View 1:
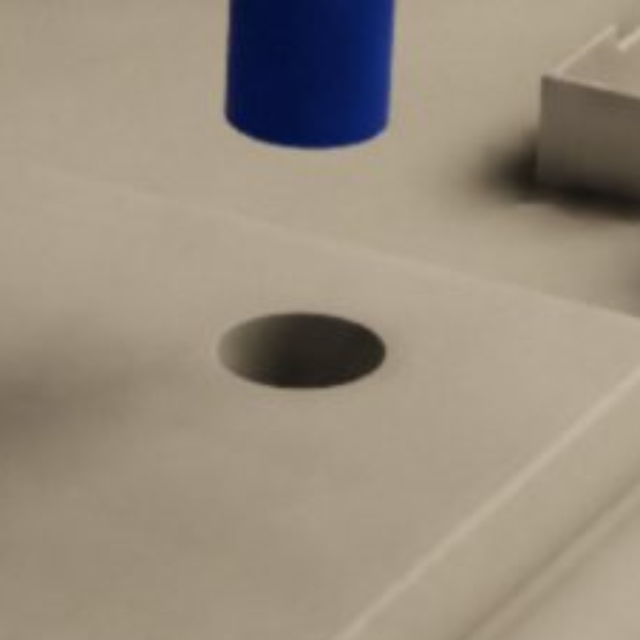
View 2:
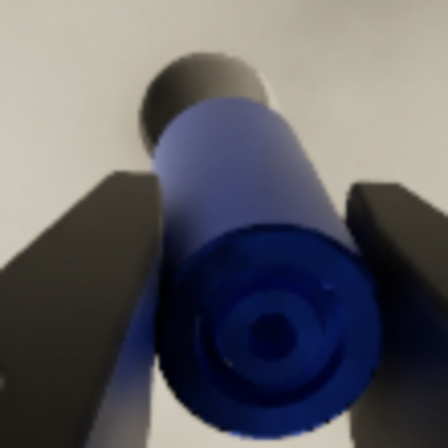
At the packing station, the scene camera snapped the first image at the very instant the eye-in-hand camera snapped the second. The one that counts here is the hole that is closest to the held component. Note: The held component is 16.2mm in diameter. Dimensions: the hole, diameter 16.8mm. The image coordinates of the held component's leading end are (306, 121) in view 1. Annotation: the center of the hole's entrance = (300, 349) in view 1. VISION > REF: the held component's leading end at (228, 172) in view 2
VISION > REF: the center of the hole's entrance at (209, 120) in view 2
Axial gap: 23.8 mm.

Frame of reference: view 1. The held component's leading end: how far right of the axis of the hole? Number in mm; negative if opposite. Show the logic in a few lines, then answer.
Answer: Leading end at (306, 121), hole at (300, 349)
Gap along the axis ≈ 23.8 mm
Pushed straight in, it lands at (301, 337)
Its miss has a component of 1.4 px right
Scale that way ≈ 10.03 px/mm
Offset = 1.4 / 10.03 = 0.1 mm
Final answer: 0.1
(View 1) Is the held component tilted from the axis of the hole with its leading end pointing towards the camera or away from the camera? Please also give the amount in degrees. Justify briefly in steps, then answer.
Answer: If it were straight, the held component would be seen about 65° from end-on
It's seen about 69° from end-on
Its back end leans 69 - 65 = 4° away from the camera, so its leading end points towards the camera
Final answer: towards, 4°
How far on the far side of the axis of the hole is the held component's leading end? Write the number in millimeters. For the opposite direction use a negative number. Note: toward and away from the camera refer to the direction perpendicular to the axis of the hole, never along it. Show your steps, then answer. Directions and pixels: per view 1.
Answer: Leading end at (306, 121), hole at (300, 349)
Gap along the axis ≈ 23.8 mm
Pushed straight in, it lands at (301, 337)
Its miss has a component of 11.8 px away from the camera
Scale that way ≈ 4.48 px/mm
Offset = 11.8 / 4.48 = 2.6 mm
Final answer: 2.6
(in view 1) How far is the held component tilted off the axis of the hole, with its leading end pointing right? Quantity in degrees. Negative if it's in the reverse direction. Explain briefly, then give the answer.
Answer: Leading end at (306, 121)
10 mm back along its center line: (311, 25)
If it were straight, that would be at (308, 28)
The difference has a component of 2.7 px right
At about 10.24 px/mm, that's 2.7 / 10.24 = 0.3 mm
Its back end leans asin(0.3 / 10) = 2° that way, so its leading end points left
Final answer: -2
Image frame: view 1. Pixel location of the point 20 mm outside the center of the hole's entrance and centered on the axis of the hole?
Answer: (304, 167)
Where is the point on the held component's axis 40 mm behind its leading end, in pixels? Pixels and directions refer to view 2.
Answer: (261, 297)
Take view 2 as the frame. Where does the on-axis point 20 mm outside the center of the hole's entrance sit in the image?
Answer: (216, 144)
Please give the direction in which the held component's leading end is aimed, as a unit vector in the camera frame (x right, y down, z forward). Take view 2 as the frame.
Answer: [-0.01, -0.14, 0.99]
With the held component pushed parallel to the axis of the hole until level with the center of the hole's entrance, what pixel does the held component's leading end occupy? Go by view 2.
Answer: (217, 139)
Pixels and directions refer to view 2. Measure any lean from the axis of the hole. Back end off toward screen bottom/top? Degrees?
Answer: Toward screen bottom, 4°
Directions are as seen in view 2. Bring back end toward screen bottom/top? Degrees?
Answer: Toward screen top, 4°
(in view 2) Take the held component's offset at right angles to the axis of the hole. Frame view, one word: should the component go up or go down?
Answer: up
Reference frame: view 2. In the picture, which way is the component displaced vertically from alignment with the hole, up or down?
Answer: Down
